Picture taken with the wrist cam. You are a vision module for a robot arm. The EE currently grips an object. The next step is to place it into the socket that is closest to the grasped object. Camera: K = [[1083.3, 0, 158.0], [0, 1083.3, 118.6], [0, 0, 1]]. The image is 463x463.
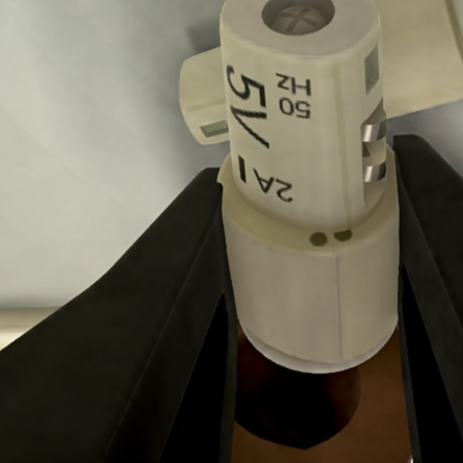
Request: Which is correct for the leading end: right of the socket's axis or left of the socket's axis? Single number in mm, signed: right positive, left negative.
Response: +2.7

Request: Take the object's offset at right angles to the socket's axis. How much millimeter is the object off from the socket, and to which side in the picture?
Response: 2.7 mm to the right

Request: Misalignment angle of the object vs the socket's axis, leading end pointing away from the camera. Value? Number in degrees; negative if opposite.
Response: -1

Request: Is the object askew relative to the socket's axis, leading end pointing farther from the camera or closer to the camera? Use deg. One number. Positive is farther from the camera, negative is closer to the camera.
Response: -1

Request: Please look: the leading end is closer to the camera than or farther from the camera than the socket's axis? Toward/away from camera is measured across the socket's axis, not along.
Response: Closer

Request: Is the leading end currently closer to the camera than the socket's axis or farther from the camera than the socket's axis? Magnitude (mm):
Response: Closer, 10.6 mm

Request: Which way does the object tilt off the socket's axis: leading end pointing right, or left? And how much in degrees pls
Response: Right, 8°
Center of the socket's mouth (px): (286, 381)
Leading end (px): (317, 308)
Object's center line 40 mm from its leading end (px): (301, 52)
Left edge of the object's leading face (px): (239, 301)
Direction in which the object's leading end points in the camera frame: [0.14, 0.72, 0.68]
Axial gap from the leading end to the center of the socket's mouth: 35.0 mm
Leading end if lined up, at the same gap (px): (305, 235)
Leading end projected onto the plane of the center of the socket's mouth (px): (295, 449)
